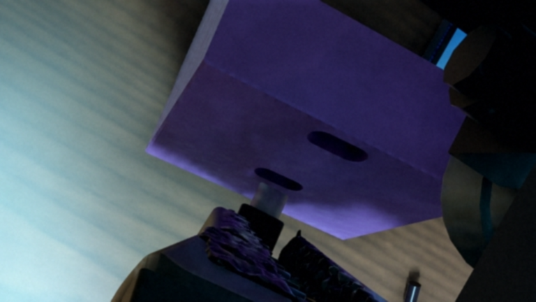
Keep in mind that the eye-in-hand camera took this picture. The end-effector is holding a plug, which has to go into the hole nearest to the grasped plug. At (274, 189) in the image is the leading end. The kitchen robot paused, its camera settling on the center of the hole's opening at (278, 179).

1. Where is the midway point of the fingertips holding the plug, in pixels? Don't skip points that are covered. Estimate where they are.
(248, 245)
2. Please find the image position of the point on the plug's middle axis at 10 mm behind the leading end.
(257, 225)
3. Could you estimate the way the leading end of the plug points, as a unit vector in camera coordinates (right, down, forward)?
[0.41, -0.88, 0.24]
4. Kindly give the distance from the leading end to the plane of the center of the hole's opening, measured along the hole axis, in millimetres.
2.0 mm
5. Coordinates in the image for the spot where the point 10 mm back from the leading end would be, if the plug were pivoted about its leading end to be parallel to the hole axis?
(262, 226)
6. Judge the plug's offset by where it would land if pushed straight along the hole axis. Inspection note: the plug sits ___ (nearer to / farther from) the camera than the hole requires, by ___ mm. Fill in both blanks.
Farther from, 2.3 mm
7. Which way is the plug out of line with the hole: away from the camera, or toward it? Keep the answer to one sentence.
It is out of line away from the camera.
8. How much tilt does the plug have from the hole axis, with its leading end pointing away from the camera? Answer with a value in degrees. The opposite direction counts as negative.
-8
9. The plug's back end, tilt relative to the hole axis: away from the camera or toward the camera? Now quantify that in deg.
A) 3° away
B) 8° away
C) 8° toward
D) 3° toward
B
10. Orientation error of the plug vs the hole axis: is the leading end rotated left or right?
right
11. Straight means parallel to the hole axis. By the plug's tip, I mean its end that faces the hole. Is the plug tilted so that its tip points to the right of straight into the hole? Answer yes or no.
yes
